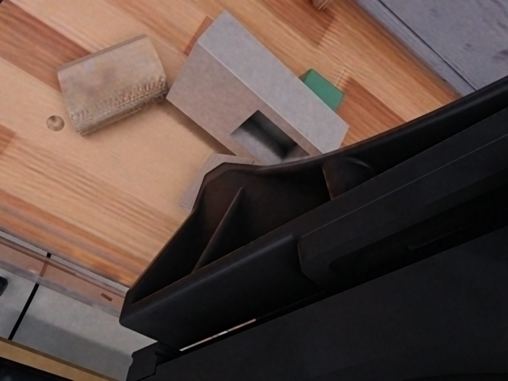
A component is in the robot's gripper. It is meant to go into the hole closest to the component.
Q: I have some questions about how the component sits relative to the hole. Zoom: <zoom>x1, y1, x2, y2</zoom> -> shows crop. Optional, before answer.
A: <zoom>160, 50, 360, 250</zoom>
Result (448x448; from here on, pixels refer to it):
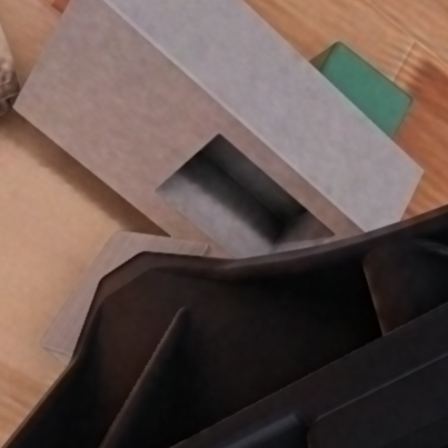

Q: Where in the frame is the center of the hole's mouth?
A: x=239, y=211

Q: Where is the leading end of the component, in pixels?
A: x=200, y=278

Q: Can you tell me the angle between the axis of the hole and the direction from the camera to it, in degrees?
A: 56°

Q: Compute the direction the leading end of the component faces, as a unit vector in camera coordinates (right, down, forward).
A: [0.50, -0.82, 0.29]

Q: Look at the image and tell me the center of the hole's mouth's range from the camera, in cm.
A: 17.3 cm

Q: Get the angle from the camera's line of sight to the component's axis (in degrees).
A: 71°

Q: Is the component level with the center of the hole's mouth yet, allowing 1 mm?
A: No

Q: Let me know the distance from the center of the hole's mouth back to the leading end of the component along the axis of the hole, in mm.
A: 21 mm

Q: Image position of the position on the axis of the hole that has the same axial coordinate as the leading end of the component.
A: x=196, y=281

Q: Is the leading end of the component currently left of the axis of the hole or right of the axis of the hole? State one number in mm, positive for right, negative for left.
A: 0

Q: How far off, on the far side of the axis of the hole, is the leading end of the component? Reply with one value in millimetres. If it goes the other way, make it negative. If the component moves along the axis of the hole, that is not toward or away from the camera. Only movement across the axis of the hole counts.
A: -2

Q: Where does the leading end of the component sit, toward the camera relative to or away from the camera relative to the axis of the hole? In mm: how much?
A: Toward, 2 mm

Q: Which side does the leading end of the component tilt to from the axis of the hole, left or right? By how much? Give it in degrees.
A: 0°

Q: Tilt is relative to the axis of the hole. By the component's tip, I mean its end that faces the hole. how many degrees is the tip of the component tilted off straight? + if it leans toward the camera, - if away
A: +9°

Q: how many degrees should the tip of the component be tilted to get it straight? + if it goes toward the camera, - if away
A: -9°

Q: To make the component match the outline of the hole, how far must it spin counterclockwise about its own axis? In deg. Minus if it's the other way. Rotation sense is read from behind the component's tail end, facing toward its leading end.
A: 25

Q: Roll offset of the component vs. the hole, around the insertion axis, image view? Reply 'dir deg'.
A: cw 25
